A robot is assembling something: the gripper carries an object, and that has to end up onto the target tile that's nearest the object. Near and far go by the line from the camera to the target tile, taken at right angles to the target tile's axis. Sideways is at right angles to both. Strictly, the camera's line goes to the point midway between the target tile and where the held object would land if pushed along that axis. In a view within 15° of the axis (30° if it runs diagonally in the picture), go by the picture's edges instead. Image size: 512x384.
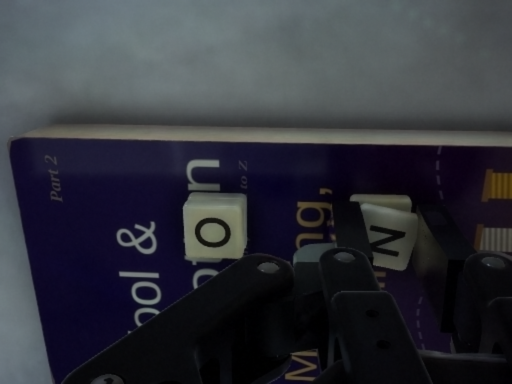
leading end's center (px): (382, 234)
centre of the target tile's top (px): (379, 226)
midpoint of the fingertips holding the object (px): (384, 232)
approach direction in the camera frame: [0.07, -0.37, 0.93]
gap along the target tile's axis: 0.1 cm
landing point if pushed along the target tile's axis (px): (382, 233)
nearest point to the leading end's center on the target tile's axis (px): (380, 228)
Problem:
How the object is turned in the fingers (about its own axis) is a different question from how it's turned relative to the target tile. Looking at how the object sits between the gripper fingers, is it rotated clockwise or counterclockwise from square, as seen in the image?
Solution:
Clockwise
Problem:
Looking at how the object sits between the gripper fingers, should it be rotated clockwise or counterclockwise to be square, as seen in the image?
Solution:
Counterclockwise
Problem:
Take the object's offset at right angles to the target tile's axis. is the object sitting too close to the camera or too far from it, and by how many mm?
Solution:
too far from the camera, 2 mm
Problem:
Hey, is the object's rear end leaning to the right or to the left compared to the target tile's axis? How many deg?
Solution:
left, 1°
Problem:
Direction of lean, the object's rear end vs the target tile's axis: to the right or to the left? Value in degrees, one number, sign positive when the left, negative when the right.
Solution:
1
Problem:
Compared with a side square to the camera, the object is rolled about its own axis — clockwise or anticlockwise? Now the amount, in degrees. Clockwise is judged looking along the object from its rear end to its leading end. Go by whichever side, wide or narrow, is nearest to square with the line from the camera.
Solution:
clockwise, 30°
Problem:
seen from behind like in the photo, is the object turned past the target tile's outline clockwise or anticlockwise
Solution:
clockwise
